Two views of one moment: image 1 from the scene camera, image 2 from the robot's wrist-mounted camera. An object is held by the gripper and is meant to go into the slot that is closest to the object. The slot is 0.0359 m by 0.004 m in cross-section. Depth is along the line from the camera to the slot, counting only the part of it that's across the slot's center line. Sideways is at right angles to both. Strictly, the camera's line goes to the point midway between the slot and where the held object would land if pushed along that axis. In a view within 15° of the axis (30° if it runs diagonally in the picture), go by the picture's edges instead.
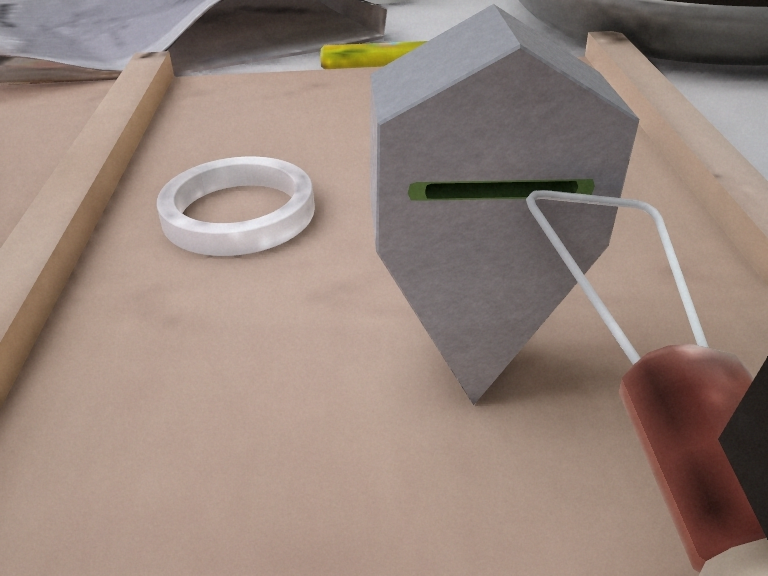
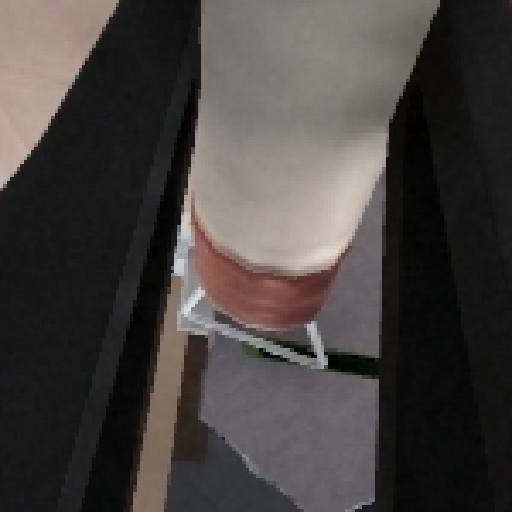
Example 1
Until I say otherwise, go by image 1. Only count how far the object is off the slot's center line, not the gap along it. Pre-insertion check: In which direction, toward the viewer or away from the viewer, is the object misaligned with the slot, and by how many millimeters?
Away from the viewer, 11 mm
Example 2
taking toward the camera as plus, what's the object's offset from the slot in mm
-11 mm
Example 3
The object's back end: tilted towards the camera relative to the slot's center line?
no
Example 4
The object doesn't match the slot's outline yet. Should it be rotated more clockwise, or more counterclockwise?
It should be rotated more counterclockwise.
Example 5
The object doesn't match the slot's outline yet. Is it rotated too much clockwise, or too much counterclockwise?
It's rotated too much clockwise.
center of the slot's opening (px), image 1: (501, 189)
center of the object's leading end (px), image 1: (589, 196)
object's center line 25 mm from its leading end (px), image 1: (627, 272)
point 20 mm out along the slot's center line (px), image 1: (520, 236)
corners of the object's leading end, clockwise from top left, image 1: (532, 186), (646, 199), (642, 205), (529, 192)
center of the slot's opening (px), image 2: (338, 361)
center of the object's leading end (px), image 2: (251, 341)
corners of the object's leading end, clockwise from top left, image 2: (192, 313), (315, 361), (313, 369), (189, 321)
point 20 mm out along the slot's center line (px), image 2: (353, 360)
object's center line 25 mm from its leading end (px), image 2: (256, 315)
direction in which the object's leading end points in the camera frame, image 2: [-0.01, 0.49, 0.87]
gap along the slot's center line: 2 mm
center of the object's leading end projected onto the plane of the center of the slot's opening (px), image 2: (251, 341)
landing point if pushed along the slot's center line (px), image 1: (586, 191)
